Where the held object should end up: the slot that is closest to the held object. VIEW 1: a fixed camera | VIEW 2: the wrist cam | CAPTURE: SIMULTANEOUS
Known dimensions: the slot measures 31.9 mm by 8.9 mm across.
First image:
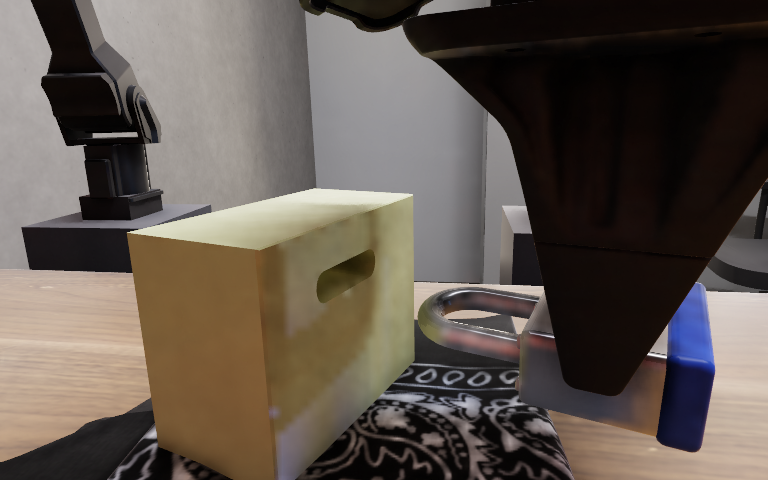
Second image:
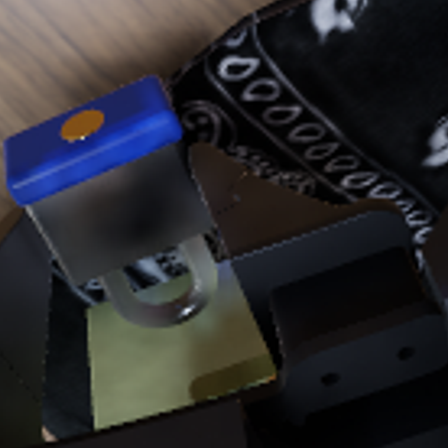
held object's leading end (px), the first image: (421, 307)
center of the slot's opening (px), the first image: (348, 274)
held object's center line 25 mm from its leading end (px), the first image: (506, 323)
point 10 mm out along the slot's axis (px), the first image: (379, 278)
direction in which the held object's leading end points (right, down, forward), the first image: [-0.88, -0.11, 0.47]
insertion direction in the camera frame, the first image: [-0.88, -0.09, 0.46]
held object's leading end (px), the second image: (181, 319)
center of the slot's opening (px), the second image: (241, 374)
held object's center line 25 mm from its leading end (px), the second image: (150, 259)
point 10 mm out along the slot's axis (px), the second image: (230, 354)
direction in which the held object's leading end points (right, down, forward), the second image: [0.35, 0.79, 0.49]
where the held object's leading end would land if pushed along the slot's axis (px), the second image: (202, 358)
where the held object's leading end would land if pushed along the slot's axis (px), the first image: (366, 298)
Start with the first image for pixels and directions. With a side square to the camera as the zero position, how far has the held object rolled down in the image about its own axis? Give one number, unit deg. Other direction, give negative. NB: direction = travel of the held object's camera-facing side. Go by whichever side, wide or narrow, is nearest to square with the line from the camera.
29
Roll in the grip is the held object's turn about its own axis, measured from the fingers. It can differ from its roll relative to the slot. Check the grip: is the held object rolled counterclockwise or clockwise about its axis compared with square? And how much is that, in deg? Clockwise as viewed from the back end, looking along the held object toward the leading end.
8° counterclockwise
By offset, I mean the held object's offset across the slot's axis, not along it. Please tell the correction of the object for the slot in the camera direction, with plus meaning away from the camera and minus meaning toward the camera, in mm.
-13.3 mm
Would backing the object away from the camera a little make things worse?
Yes
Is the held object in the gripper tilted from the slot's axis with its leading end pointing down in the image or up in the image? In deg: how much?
1° up
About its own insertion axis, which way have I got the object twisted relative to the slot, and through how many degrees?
Counterclockwise, through 6 degrees.
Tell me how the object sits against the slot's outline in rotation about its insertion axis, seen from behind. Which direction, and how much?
Counterclockwise, 6 degrees
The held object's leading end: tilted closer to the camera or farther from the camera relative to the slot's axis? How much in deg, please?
0°
